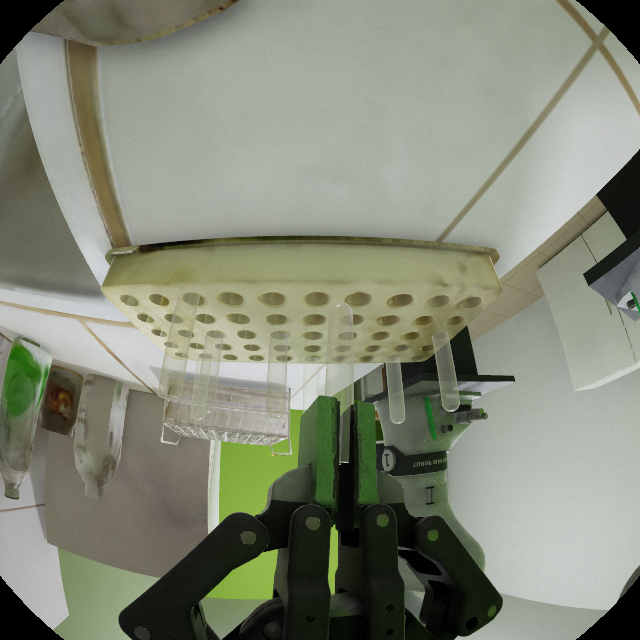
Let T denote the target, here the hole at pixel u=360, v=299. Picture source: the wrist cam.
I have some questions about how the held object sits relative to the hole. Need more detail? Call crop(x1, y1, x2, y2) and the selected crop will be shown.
crop(260, 290, 380, 410)
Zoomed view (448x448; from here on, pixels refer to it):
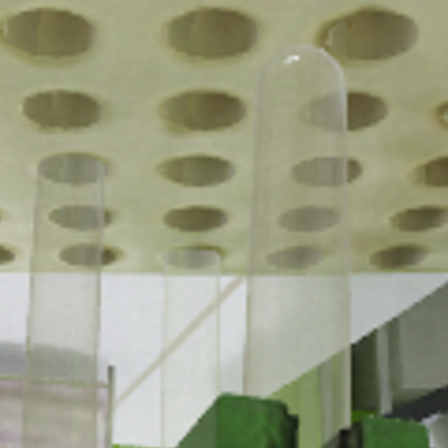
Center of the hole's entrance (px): (373, 36)
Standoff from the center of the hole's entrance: 3.3 mm
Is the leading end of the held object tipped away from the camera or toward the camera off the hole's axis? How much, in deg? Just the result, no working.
7.6° away
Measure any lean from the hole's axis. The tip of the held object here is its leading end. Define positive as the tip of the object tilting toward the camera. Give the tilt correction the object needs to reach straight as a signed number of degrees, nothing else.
7.6
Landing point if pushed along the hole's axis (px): (300, 31)
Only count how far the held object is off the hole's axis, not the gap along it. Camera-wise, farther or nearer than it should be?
Nearer
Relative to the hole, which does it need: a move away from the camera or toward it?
away
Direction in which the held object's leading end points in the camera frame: [0.05, -0.82, 0.57]
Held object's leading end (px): (301, 53)
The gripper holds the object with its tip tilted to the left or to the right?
The tip is tilted to the right.
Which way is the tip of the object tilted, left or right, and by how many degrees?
Right, 2.3 degrees
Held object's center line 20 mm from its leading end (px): (300, 189)
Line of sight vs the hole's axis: 58.9°
